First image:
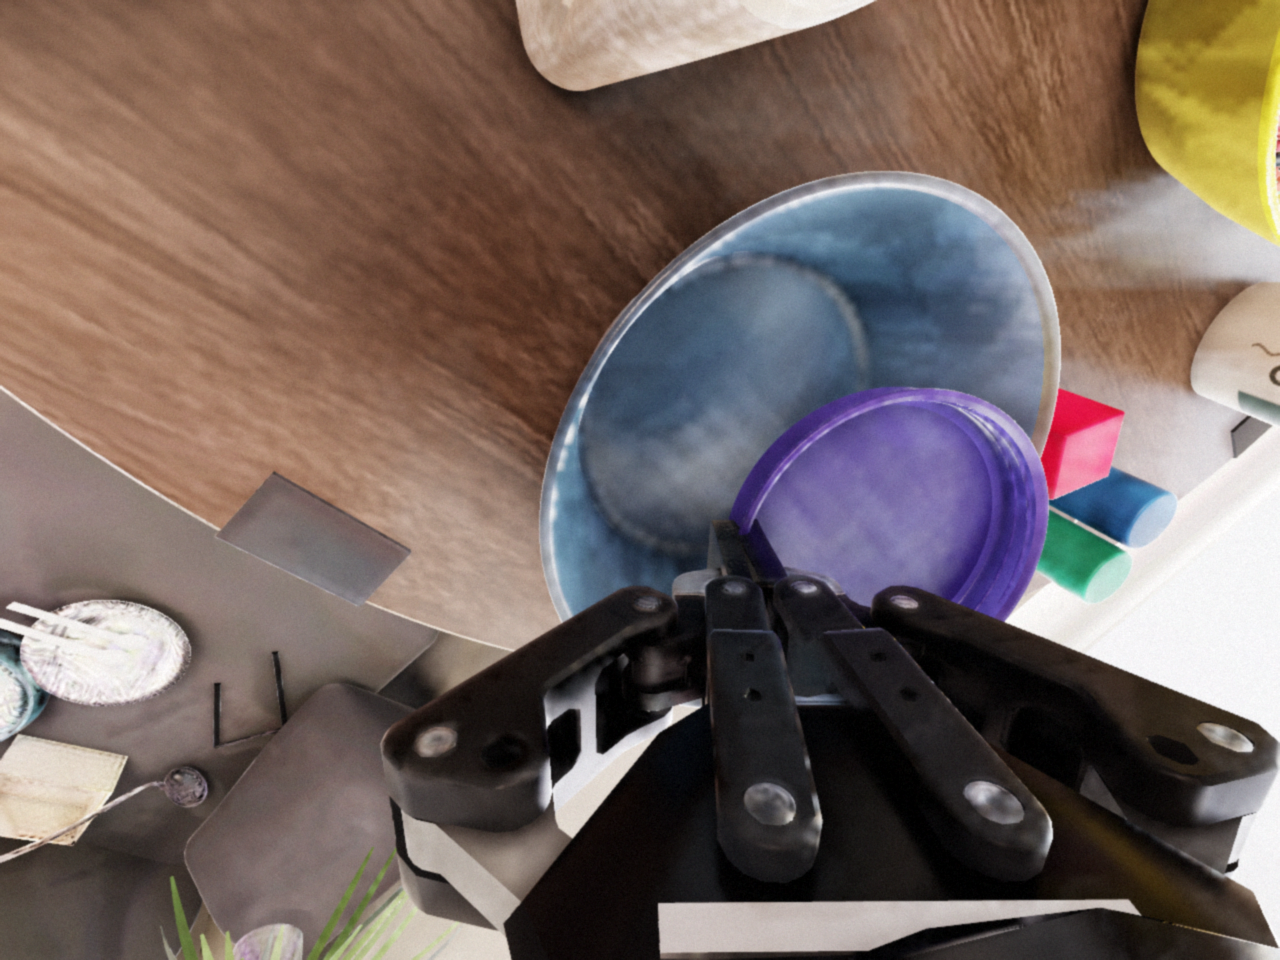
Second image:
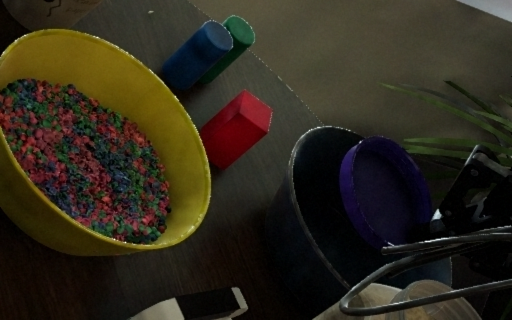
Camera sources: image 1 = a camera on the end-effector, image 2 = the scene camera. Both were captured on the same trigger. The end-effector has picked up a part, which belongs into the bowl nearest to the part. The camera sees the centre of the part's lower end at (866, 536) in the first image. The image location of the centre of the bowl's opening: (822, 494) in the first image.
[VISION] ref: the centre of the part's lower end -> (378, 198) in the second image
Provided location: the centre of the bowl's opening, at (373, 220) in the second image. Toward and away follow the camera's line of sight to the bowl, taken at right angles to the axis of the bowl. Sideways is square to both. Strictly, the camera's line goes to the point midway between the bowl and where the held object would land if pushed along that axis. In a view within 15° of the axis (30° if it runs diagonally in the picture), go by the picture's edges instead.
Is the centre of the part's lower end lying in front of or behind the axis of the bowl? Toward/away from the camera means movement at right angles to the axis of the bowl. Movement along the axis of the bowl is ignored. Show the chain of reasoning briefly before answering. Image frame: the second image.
The second image: leading end at (378, 198), bowl at (373, 220)
The first image: leading end at (866, 536), bowl at (822, 494)
Let g be the gap along the axis, d the offset away from the second image's camera, and s the offset downward in the second image
s ≈ -11.1 mm
In the second image it looks 13.4 mm out along the axis: 0.84 g + 0.55 d = 13.4
In the first image it looks 1.7 mm across the axis (down is positive): 0.93 d + 0.36 s = 1.7
Solving: g = 11.9 mm, d = 6.1 mm
=> behind
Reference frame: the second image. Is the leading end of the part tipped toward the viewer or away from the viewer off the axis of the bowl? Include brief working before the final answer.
If it were straight, the part would be seen about 57° from end-on
It's seen about 53° from end-on
Its back end leans 57 - 53 = 4° toward the viewer, so its leading end points away from the viewer
=> away
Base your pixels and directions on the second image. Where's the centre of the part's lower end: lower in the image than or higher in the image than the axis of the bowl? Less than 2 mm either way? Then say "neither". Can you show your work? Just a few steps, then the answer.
Leading end at (378, 198), bowl at (373, 220)
Gap along the axis ≈ 12.0 mm
Pushed straight in, it lands at (368, 206)
Its miss has a component of 14.2 px toward the top of the picture
Scale that way ≈ 1.27 px/mm
Offset = 14.2 / 1.27 = 11.2 mm
=> higher
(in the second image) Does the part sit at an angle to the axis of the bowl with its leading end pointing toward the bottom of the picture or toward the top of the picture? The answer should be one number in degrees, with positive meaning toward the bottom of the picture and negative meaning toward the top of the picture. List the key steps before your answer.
Leading end at (378, 198)
10 mm back along its center line: (387, 194)
If it were straight, that would be at (387, 192)
The difference has a component of 2.5 px toward the bottom of the picture
At about 1.29 px/mm, that's 2.5 / 1.29 = 1.9 mm
Its back end leans asin(1.9 / 10) = 11° that way, so its leading end points toward the top of the picture
=> -11
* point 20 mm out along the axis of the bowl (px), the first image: (865, 528)
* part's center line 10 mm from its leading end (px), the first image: (885, 551)
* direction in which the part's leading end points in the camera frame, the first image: [-0.19, -0.34, 0.92]
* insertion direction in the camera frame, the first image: [-0.35, -0.45, 0.82]
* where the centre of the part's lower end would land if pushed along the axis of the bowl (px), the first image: (841, 516)
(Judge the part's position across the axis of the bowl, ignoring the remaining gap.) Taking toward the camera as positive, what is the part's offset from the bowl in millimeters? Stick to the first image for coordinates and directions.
-12.6 mm
